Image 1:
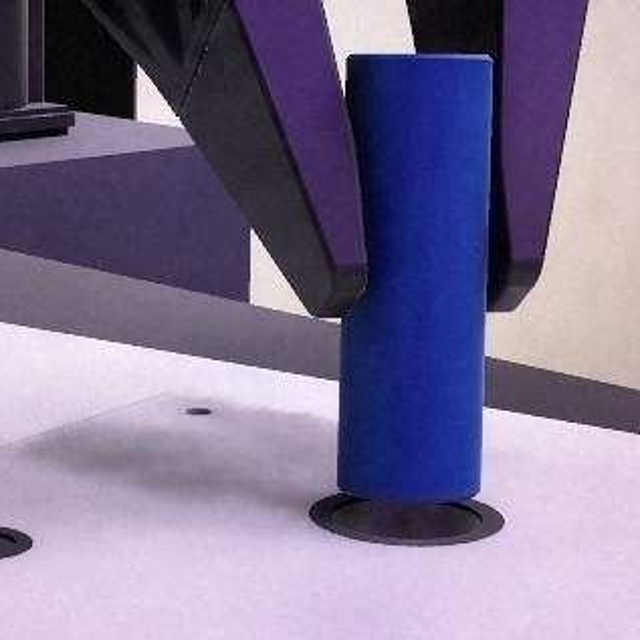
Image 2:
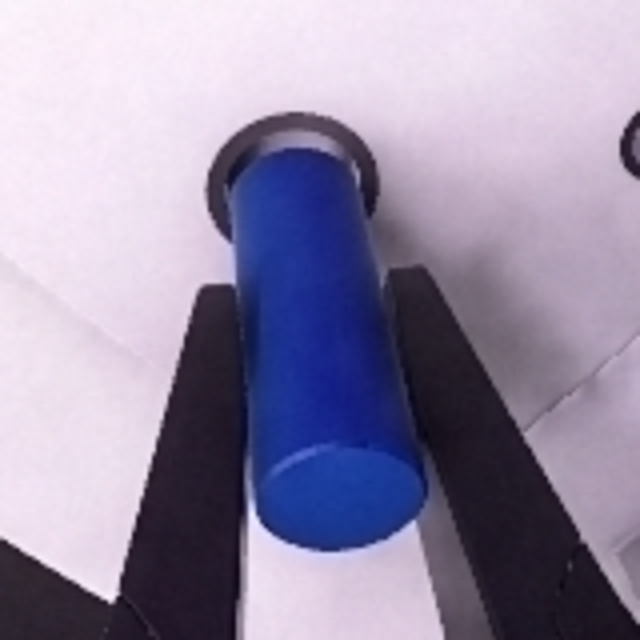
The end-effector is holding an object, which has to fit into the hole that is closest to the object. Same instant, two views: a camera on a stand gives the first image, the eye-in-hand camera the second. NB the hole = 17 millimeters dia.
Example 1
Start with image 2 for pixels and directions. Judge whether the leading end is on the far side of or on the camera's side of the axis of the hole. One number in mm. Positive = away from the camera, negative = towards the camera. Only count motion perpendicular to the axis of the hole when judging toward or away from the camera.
-0.5
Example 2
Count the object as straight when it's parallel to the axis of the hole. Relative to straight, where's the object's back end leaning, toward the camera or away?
It's leaning away from the camera.
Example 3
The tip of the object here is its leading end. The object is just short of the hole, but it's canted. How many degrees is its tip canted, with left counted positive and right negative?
-2°
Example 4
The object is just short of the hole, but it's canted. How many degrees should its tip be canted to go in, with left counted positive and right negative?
+2°
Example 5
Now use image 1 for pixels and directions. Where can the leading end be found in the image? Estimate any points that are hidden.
(408, 491)
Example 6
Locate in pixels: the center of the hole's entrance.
(406, 515)
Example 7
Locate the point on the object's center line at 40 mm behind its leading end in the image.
(417, 137)
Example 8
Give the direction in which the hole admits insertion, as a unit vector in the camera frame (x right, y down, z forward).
[-0.01, 0.98, 0.20]
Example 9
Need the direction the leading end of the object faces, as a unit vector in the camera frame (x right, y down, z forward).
[-0.01, 1.00, 0.09]
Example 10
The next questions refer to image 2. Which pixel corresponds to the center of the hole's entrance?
(293, 190)
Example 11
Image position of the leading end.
(295, 199)
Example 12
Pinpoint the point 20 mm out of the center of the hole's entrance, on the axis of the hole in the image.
(311, 276)
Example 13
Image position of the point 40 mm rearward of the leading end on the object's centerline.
(331, 433)
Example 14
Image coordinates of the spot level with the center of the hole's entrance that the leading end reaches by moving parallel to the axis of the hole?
(292, 187)
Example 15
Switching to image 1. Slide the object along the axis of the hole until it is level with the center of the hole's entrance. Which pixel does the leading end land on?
(407, 517)
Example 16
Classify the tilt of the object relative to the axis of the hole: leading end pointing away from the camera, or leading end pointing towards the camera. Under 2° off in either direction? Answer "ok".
Towards
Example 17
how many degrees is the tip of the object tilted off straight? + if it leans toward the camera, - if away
+6°
